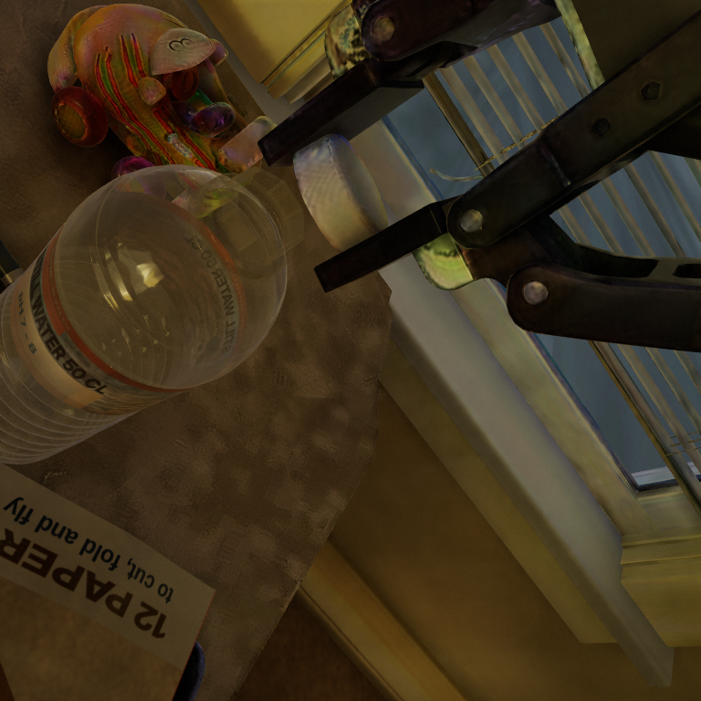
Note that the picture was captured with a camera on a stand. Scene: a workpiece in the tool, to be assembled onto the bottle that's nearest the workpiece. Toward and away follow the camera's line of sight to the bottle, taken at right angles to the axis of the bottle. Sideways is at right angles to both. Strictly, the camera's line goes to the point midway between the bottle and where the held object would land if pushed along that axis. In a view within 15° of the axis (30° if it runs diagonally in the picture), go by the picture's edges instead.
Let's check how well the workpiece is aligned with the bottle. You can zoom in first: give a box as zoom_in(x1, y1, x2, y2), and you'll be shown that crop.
zoom_in(230, 140, 430, 340)
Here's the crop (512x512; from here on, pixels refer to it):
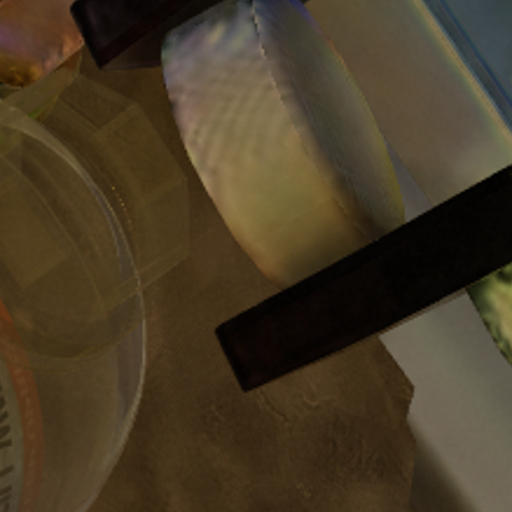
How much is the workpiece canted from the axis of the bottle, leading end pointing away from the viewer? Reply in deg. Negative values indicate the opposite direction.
-20
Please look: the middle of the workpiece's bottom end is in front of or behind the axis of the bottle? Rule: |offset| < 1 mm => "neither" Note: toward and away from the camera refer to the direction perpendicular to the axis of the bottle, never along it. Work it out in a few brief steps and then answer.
Leading end at (243, 165), bottle at (103, 177)
Gap along the axis ≈ 12.0 mm
Pushed straight on, it lands at (164, 218)
Its miss has a component of 26.9 px away from the viewer
Scale that way ≈ 6.43 px/mm
Offset = 26.9 / 6.43 = 4.2 mm
Final answer: behind
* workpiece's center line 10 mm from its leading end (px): (332, 118)
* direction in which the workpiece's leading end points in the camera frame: [-0.86, 0.38, 0.34]
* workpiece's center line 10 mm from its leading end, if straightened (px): (315, 117)
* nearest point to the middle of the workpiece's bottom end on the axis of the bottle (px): (181, 121)
